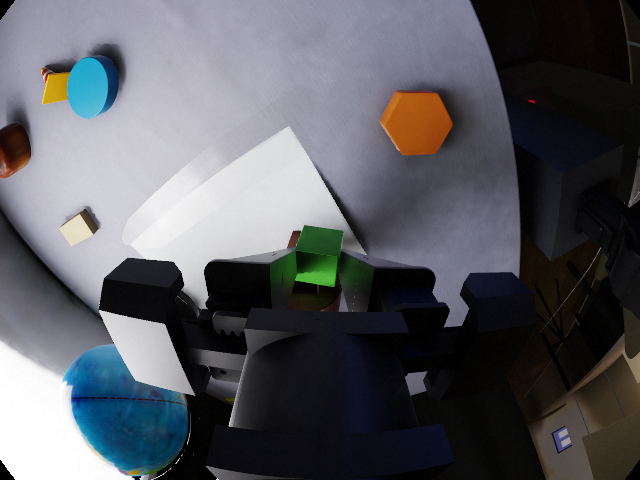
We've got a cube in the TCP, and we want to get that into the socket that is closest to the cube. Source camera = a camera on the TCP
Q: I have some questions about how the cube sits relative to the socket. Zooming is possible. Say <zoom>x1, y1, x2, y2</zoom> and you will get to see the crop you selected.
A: <zoom>240, 190, 370, 320</zoom>
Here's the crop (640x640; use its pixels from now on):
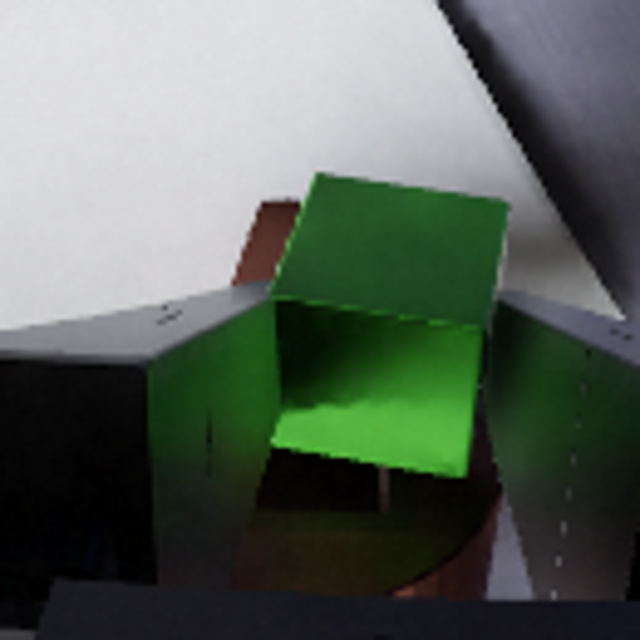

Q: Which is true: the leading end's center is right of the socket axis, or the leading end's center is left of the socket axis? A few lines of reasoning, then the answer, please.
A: Leading end at x=385, y=394, socket at x=281, y=432
Gap along the axis ≈ 5.5 mm
Pushed straight in, it lands at x=383, y=422
Its miss has a component of 101.4 px right
Scale that way ≈ 7.1 px/mm
Offset = 101.4 / 7.1 = 14.3 mm
So: Right

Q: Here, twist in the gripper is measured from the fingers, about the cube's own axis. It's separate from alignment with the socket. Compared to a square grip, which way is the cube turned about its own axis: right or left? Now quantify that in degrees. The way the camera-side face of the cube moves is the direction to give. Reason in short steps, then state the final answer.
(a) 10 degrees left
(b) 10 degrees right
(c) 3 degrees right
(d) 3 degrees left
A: Across its leading end, its midline runs from x=291, y=378 to x=480, y=409
Square in the fingers, that would run from x=288, y=390 to x=481, y=397
So it's rolled about 10° left
So: a

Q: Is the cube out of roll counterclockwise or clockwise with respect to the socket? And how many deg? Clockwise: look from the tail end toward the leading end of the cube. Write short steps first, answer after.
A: Across its leading end, its midline runs from x=291, y=378 to x=480, y=409
Matched to the socket, that would run from x=288, y=391 to x=481, y=395
So it's rolled about 11° clockwise
So: 11 degrees clockwise

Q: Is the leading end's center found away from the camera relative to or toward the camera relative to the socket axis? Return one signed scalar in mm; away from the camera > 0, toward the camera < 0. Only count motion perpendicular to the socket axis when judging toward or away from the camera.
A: 2.7

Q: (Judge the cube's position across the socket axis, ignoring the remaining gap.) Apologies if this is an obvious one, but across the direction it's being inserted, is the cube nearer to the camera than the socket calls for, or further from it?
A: further
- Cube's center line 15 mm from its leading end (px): x=390, y=314
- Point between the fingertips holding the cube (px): x=394, y=311
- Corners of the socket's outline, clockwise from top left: x=187, y=361, x=384, y=366, x=388, y=512, x=167, y=506
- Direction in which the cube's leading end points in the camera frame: [-0.05, 0.77, 0.63]
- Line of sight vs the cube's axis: 44 degrees
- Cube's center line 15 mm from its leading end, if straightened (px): x=390, y=311
